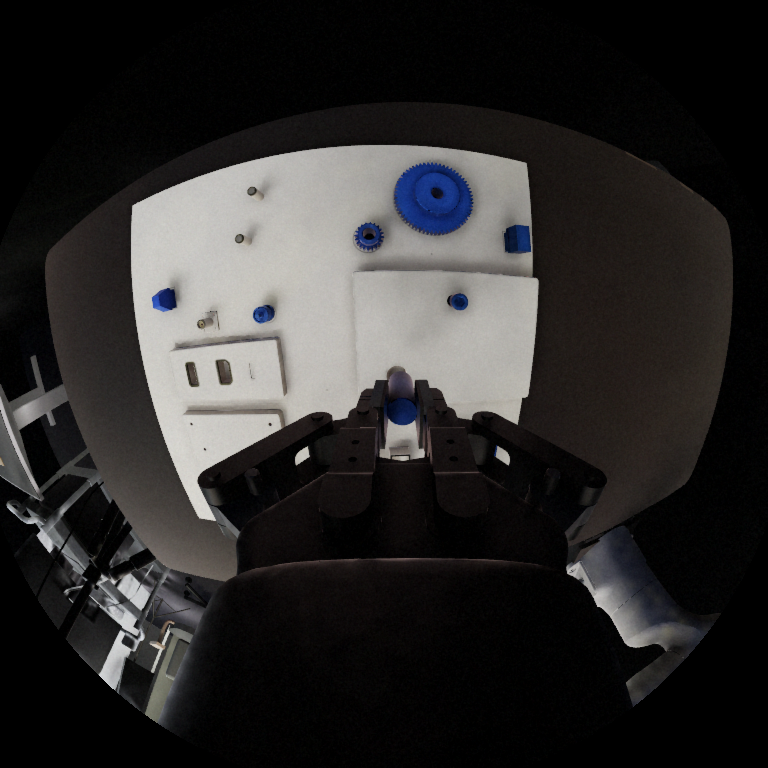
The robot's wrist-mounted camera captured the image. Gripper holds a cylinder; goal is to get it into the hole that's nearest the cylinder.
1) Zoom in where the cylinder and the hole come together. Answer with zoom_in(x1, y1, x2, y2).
zoom_in(330, 300, 450, 420)
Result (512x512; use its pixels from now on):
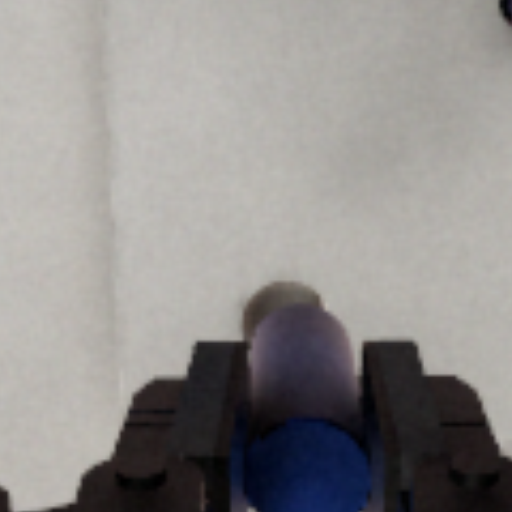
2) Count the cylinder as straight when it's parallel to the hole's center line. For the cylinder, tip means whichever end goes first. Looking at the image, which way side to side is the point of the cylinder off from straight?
Right
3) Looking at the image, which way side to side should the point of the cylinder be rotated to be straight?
Left
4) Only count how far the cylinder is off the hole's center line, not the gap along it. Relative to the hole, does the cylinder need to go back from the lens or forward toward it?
Back from the lens, 6.1 mm.
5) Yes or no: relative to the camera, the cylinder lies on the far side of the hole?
No
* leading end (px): [301, 350]
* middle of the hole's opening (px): [285, 325]
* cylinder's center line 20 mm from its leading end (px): [304, 394]
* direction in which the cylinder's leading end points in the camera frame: [0.04, -0.31, 0.95]
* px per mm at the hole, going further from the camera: 5.2
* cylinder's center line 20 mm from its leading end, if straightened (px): [315, 396]
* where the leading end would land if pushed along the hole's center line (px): [284, 292]
